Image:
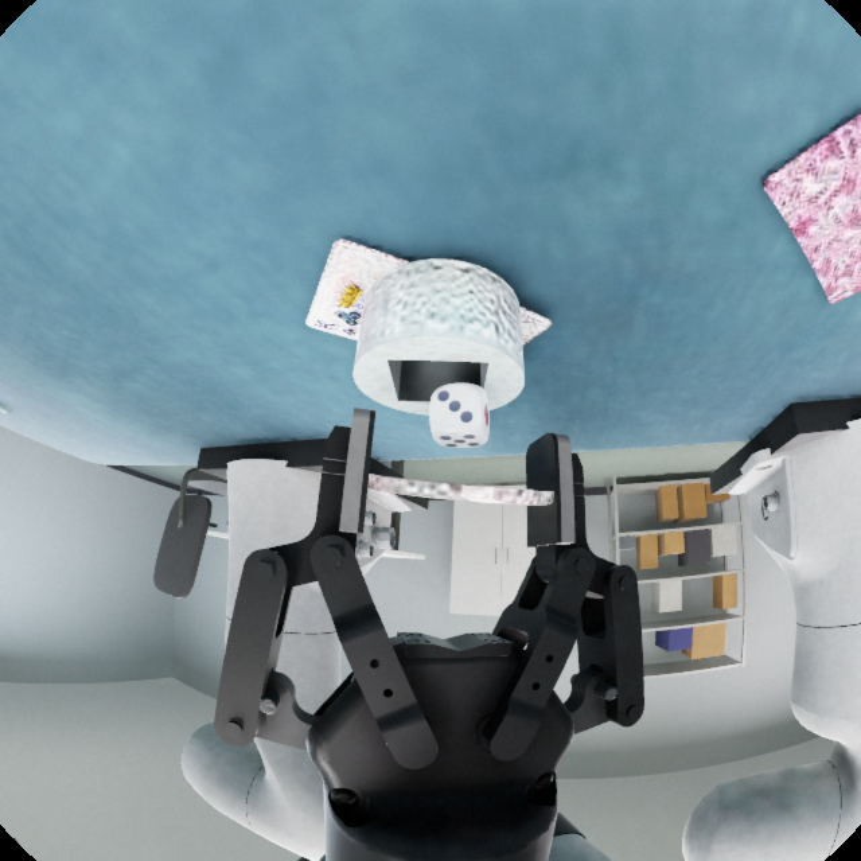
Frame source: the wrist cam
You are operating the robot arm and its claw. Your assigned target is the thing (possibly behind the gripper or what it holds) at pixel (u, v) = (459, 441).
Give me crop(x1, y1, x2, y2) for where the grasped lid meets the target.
crop(300, 340, 610, 650)
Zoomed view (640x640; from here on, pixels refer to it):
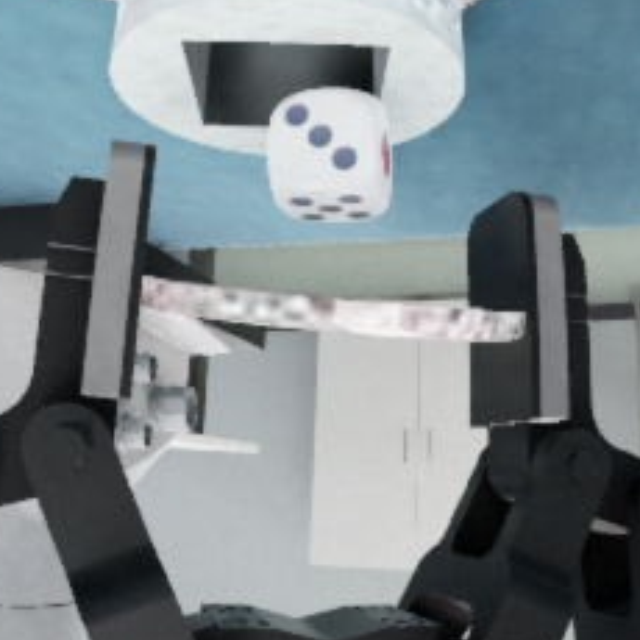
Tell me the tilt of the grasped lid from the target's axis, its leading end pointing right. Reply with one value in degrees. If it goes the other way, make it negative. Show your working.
Leading end at (330, 296)
10 mm back along its center line: (324, 361)
If it were straight, that would be at (328, 361)
The difference has a component of 4.1 px left
At about 6.58 px/mm, that's 4.1 / 6.58 = 0.6 mm
Its rear end leans asin(0.6 / 10) = 3° that way, so its leading end points right
So: +3
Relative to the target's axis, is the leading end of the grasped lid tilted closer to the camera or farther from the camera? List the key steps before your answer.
If it were straight, the grasped lid would be seen about 78° from end-on
It's seen about 90° from end-on
Its rear end leans 90 - 78 = 12° farther from the camera, so its leading end points closer to the camera
So: Closer
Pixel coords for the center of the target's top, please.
(330, 209)
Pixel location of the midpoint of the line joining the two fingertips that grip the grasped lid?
(331, 199)
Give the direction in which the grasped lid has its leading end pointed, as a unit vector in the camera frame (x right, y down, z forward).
[0.10, -0.99, 0.12]
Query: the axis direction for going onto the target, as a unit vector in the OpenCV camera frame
[0.05, -0.94, 0.34]
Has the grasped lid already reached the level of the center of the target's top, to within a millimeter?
No
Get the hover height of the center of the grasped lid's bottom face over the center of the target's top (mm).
14.0
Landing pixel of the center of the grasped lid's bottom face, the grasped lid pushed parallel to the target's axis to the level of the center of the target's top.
(332, 210)
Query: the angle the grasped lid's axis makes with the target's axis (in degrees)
13
